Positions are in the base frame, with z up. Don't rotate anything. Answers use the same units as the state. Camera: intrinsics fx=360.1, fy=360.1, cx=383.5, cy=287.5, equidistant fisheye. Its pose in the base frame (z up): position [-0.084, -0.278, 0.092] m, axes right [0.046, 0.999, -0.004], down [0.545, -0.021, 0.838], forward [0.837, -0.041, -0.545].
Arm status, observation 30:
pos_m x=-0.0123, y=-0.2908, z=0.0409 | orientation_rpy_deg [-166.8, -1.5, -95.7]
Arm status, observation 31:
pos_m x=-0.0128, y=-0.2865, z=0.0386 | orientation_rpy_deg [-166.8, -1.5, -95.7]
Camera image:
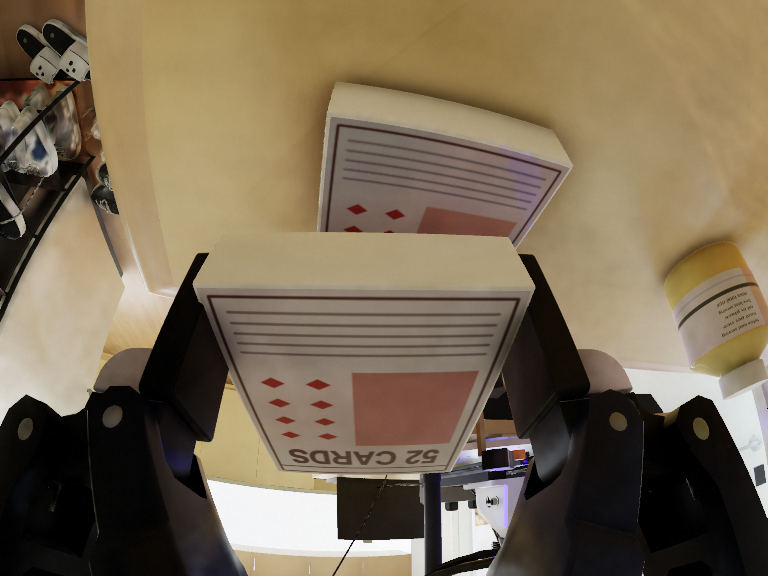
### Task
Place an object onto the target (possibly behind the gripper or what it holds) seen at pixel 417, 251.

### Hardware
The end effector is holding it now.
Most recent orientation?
[-166.8, -1.5, -95.7]

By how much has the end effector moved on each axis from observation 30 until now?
x=-0.0005, y=0.0043, z=-0.0023

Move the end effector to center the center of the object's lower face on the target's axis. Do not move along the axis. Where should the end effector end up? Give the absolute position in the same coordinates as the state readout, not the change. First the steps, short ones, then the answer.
Now at x=-0.0128, y=-0.2865, z=0.0386
Move by x=-0.0089, y=0.0171, z=0.0000
x: -0.0128 - 0.0089 = -0.0217
y: -0.2865 + 0.0171 = -0.2694
z: 0.0386 + 0.0000 = 0.0386
=> x=-0.0217, y=-0.2694, z=0.0386
